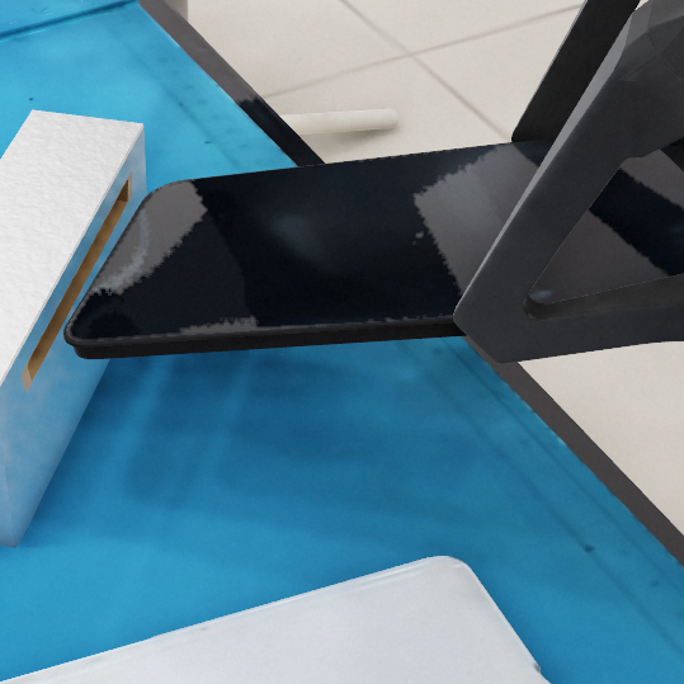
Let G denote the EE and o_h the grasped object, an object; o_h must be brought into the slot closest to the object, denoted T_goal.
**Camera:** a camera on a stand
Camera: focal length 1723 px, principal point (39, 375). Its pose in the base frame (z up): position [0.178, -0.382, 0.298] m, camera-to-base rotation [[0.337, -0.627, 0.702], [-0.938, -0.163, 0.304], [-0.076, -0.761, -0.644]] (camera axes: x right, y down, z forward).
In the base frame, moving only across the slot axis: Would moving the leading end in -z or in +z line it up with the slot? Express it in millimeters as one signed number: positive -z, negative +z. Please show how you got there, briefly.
Move down in the image ≈ 3.2 mm, along [-0.62, 0.00, -0.78]
Move away from the camera ≈ 2.0 mm, along [0.78, 0.00, -0.62]
z: 3.2 × -0.78 + 2.0 × -0.62 = -3.7 mm
Answer: 3.7
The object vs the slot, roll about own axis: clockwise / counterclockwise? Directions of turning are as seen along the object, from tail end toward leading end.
Clockwise
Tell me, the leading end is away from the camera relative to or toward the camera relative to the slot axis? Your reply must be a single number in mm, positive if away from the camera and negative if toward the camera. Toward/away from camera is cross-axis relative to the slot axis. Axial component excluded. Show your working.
Leading end at (107, 266), slot at (81, 275)
Gap along the axis ≈ 6.7 mm
Pushed straight in, it lands at (81, 262)
Its miss has a component of 2.3 px toward the camera
Scale that way ≈ 1.19 px/mm
Offset = 2.3 / 1.19 = 1.9 mm
Answer: -1.9
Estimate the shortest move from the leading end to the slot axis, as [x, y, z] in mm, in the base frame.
[-0.4, 0.0, -3.7]
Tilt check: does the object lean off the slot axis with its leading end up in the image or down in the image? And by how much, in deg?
12 degrees down
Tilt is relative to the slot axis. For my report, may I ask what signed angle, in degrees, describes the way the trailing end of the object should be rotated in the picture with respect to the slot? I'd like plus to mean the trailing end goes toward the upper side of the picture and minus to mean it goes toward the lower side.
-12°
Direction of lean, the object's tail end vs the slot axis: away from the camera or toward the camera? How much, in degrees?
10 degrees toward
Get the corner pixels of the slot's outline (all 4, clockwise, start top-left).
(127, 178), (129, 199), (31, 383), (28, 361)
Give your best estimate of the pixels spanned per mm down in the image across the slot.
4.1
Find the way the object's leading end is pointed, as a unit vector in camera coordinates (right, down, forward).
[-0.88, 0.04, 0.47]
